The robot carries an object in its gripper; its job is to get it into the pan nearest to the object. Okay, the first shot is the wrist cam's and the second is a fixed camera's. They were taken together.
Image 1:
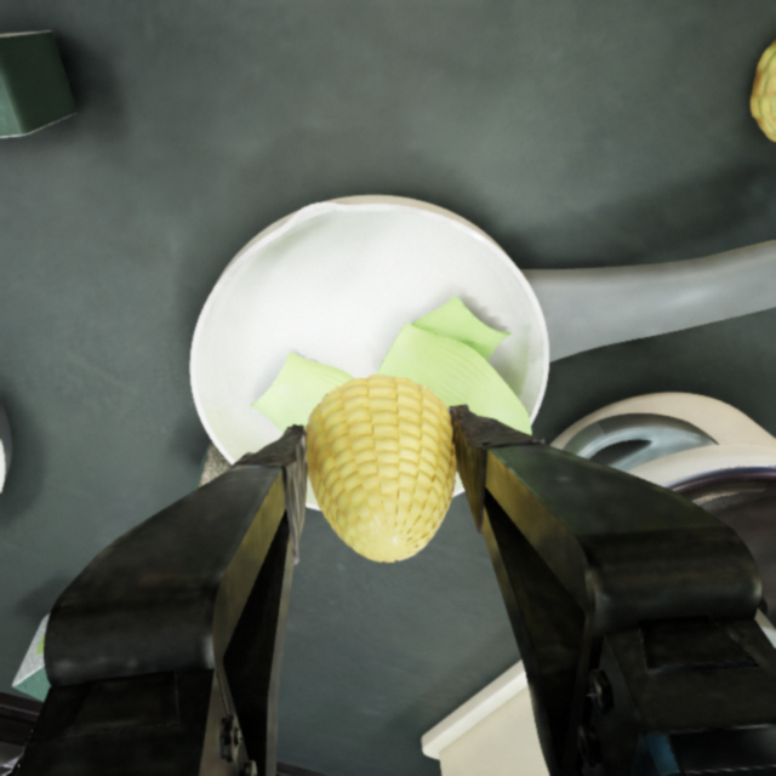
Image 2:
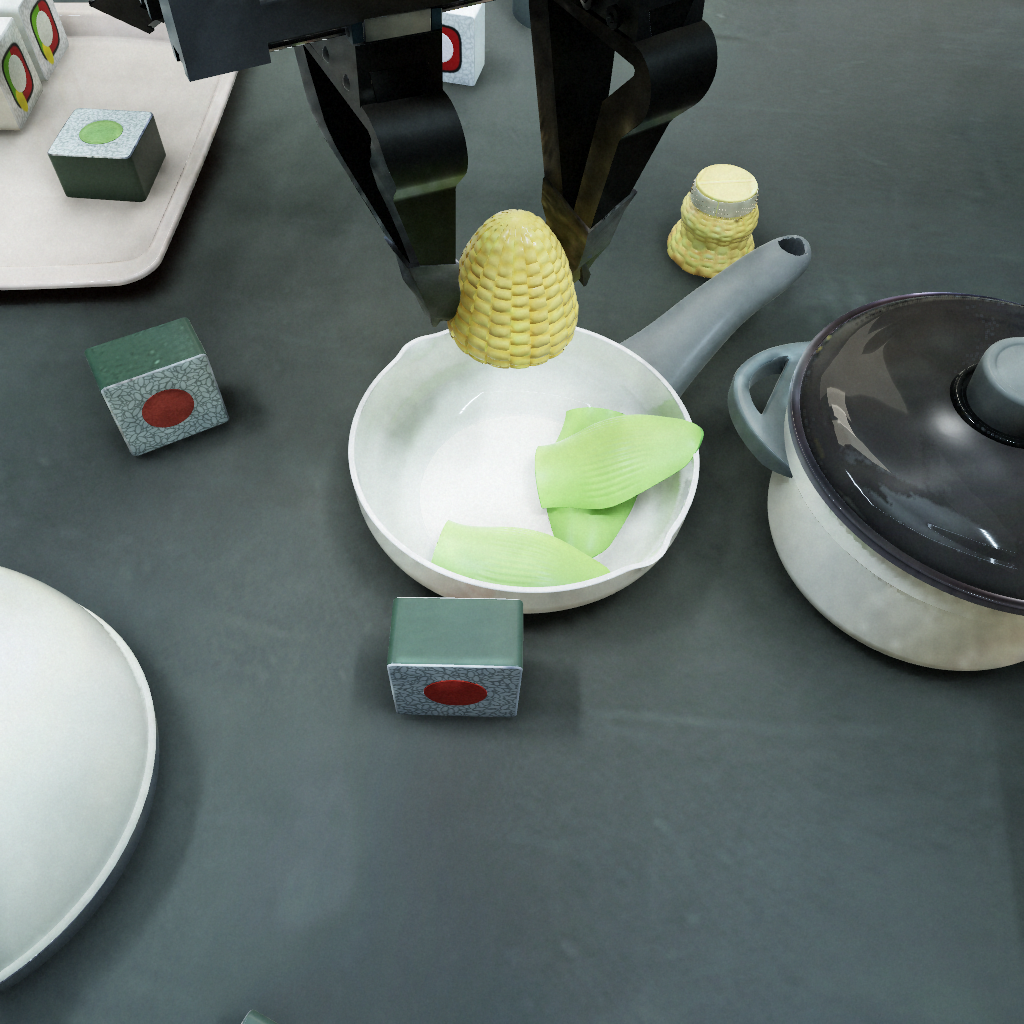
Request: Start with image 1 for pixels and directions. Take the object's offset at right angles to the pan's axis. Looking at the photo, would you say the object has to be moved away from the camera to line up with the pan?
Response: Yes
